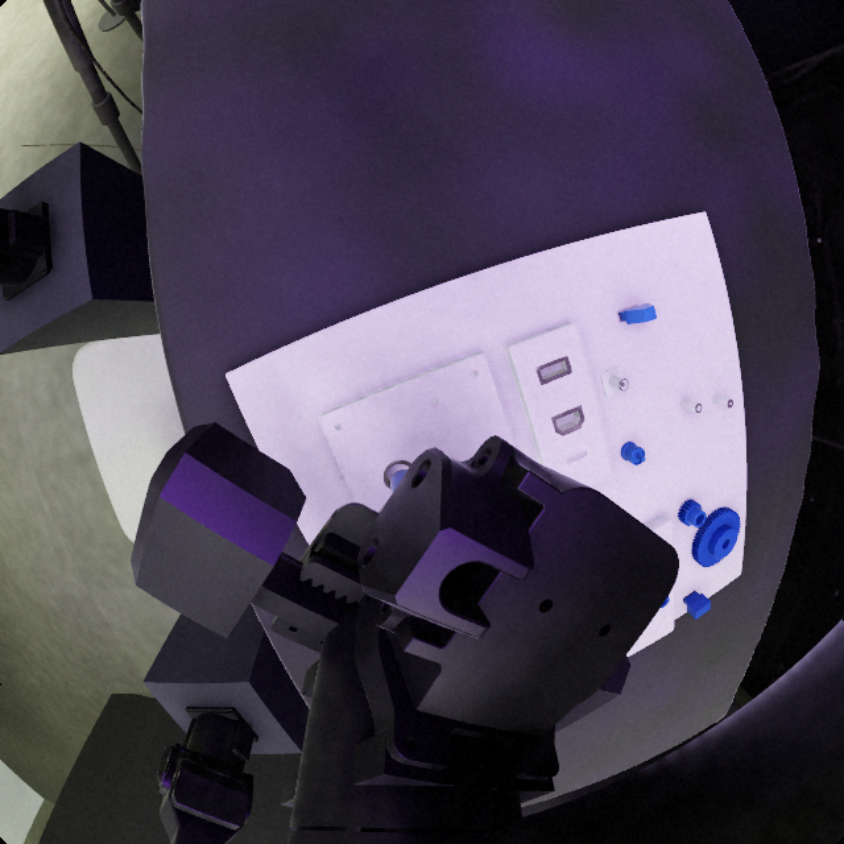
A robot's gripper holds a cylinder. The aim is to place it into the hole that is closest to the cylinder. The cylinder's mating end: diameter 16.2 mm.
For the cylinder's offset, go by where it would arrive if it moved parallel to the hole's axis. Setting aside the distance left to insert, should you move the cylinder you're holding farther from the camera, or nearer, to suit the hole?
Farther

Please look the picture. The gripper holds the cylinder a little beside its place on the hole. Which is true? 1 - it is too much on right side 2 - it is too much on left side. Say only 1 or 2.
1
